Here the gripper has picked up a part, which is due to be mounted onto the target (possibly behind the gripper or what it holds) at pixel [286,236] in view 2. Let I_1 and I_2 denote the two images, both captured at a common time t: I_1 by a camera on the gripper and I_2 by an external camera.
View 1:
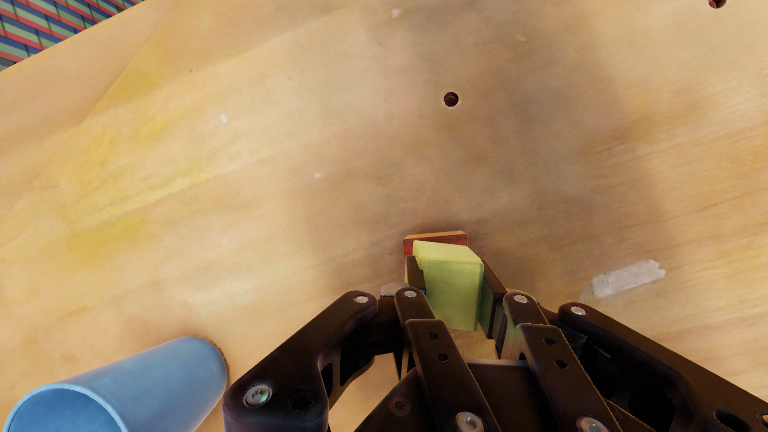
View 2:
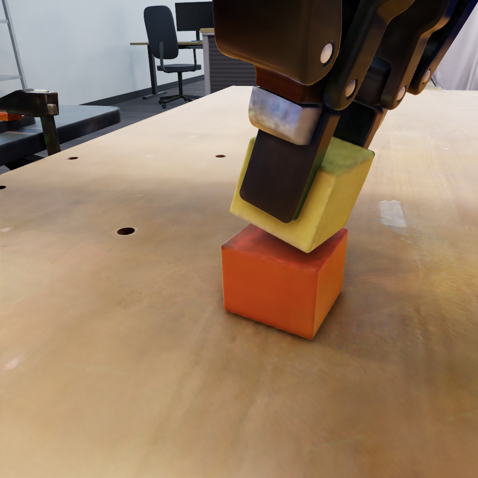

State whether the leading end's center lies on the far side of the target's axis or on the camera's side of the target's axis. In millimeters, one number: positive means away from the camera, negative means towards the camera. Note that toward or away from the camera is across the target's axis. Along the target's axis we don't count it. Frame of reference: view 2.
0.4

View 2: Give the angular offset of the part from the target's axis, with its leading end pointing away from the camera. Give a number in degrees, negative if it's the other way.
4

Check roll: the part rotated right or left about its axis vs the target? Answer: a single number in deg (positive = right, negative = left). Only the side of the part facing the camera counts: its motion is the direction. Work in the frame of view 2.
-9

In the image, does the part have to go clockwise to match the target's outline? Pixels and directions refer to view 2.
No.

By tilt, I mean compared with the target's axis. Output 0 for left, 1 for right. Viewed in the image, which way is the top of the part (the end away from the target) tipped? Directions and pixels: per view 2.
1

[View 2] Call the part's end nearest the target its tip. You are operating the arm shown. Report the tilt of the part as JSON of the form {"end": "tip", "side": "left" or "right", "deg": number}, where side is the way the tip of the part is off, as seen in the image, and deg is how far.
{"end": "tip", "side": "left", "deg": 11}
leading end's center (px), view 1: (438,271)
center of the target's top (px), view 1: (436,268)
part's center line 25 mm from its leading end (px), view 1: (441,291)
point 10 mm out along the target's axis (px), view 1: (437,272)
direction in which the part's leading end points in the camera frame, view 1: [0.11, -0.21, 0.97]
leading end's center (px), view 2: (288,220)
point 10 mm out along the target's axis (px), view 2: (287,211)
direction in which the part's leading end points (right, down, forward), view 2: [-0.16, 0.84, 0.52]
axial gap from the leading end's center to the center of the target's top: 6.4 mm
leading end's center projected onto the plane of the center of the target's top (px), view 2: (287,235)
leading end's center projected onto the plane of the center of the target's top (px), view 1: (437,268)
